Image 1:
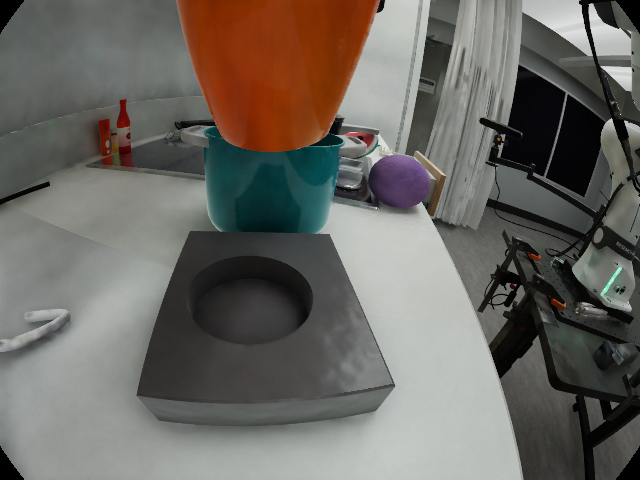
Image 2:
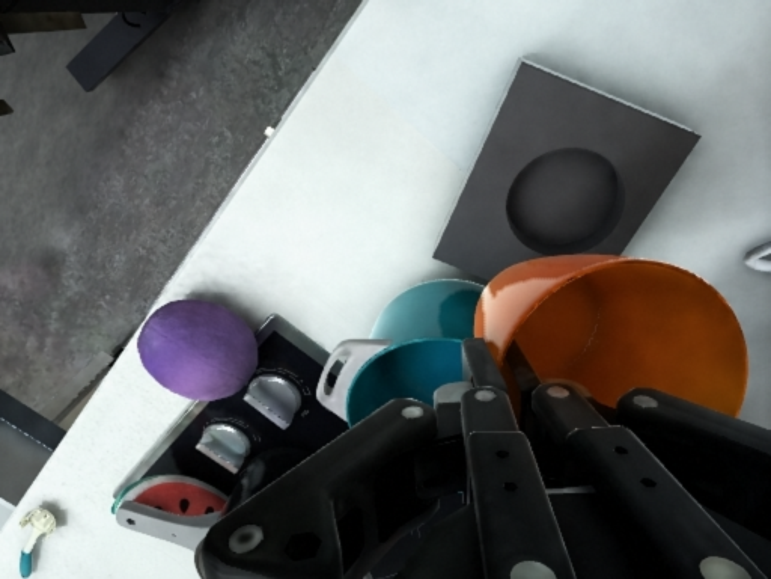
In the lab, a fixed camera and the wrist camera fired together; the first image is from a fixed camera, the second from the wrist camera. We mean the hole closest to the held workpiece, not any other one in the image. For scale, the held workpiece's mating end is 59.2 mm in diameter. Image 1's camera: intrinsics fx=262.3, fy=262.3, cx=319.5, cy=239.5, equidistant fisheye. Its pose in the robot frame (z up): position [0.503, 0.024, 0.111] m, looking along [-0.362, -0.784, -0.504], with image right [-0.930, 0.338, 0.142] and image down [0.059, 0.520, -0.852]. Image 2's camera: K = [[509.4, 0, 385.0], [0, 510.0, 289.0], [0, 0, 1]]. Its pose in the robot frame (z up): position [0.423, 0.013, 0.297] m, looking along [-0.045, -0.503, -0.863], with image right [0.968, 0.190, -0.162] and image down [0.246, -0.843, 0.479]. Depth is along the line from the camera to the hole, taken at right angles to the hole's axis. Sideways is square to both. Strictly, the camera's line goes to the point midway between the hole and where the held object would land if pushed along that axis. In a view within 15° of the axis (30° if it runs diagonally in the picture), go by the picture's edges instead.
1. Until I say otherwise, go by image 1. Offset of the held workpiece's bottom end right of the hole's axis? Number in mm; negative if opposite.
8
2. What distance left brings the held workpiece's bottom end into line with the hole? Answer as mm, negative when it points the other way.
8
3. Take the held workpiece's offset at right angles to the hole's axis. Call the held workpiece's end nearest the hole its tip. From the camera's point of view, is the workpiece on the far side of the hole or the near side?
The far side
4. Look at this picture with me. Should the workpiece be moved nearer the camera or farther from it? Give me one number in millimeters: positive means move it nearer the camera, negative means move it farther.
+33 mm
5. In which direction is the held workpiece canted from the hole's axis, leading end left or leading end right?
Right
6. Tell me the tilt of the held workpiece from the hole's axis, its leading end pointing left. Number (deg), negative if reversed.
-6.3
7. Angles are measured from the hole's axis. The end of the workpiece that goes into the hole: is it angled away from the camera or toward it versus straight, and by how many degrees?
Away from the camera, 20.2°
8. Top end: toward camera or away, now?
toward
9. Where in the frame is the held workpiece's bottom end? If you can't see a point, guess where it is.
[274, 124]
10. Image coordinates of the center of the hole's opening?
[249, 292]
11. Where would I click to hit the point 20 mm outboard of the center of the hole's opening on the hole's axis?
[248, 257]
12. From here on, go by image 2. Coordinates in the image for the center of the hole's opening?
[564, 204]
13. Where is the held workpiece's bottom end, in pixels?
[530, 317]
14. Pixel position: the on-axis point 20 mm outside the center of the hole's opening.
[569, 218]
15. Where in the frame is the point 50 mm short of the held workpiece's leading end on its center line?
[580, 356]
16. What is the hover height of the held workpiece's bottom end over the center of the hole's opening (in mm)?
72 mm
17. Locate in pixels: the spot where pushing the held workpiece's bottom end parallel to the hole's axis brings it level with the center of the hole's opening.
[520, 250]
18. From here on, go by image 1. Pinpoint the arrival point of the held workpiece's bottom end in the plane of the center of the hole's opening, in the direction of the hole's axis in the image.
[265, 253]
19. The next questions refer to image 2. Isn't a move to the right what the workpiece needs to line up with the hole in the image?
Yes
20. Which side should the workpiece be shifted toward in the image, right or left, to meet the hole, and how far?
Right, 28 mm
